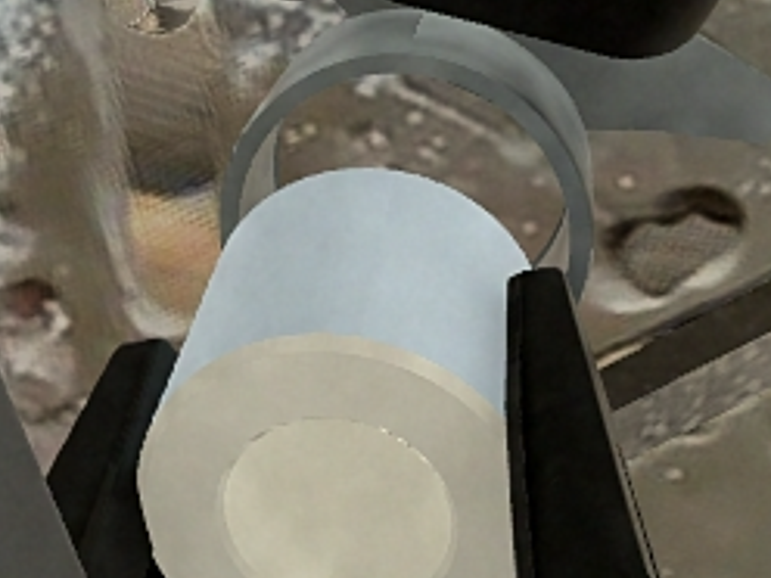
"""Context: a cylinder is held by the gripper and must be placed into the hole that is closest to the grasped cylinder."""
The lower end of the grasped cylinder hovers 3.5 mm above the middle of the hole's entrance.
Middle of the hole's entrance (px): x=401, y=234
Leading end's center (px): x=377, y=311
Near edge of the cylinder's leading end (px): x=420, y=169
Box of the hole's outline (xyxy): [238, 73, 570, 389]
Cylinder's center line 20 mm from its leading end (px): x=353, y=431
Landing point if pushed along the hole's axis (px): x=381, y=297
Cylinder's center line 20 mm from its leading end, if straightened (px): x=349, y=405

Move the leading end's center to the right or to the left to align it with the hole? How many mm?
Right, 0.2 mm

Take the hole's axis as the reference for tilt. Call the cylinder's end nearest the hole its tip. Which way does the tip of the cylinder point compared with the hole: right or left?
Left

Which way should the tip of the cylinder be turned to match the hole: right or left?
Right

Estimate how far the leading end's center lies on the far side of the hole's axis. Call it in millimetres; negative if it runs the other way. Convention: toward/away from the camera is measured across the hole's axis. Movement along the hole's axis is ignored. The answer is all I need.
7.5

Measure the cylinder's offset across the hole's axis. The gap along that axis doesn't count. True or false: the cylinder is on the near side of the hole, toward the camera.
False

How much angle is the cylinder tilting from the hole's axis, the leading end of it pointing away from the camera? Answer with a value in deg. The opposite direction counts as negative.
-7

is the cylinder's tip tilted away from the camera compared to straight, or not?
no
